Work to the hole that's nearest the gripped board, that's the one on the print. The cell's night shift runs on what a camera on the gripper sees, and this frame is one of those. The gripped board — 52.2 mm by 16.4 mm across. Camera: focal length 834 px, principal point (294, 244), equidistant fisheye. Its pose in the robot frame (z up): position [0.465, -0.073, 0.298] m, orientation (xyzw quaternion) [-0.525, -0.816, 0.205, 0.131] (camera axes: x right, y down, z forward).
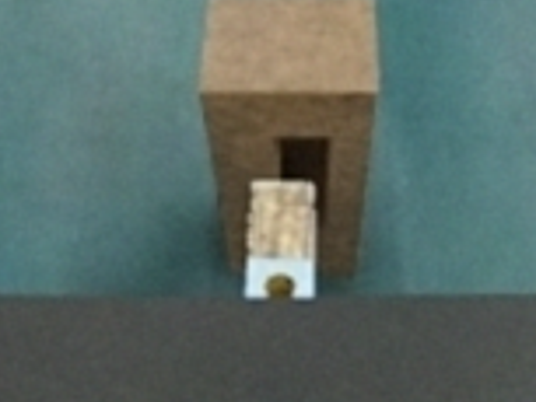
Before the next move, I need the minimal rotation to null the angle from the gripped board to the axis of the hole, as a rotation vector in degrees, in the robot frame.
[-3, 8, 0]

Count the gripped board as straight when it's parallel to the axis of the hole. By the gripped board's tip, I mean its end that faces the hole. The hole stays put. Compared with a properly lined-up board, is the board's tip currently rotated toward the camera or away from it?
The tip is rotated 9° away from the camera.

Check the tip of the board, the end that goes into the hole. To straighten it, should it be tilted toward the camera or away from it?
Toward the camera

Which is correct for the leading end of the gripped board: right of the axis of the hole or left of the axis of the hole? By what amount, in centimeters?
Left, 0.53 cm

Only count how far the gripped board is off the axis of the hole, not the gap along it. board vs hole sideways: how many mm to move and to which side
5.3 mm, right

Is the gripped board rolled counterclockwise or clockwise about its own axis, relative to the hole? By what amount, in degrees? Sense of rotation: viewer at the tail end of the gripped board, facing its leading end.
Clockwise, 1°

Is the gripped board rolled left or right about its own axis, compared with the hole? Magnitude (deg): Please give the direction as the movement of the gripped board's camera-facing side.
Right, 1°

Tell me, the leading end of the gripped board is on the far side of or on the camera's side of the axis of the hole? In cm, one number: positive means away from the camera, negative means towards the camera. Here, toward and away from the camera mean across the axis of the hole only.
-0.84

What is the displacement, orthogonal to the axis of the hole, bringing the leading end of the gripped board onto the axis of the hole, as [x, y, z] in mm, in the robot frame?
[-2.1, 4.8, -8.4]

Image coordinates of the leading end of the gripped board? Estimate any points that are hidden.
(283, 240)

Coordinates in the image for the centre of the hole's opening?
(302, 184)

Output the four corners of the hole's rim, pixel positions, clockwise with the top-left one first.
(272, 136), (331, 137), (327, 225), (277, 225)

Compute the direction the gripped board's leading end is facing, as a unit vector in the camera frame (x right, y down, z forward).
[0.02, -0.80, 0.60]

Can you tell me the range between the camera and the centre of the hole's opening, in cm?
27.0 cm

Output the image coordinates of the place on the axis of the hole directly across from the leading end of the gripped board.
(300, 253)

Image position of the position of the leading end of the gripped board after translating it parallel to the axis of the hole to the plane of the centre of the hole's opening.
(285, 170)
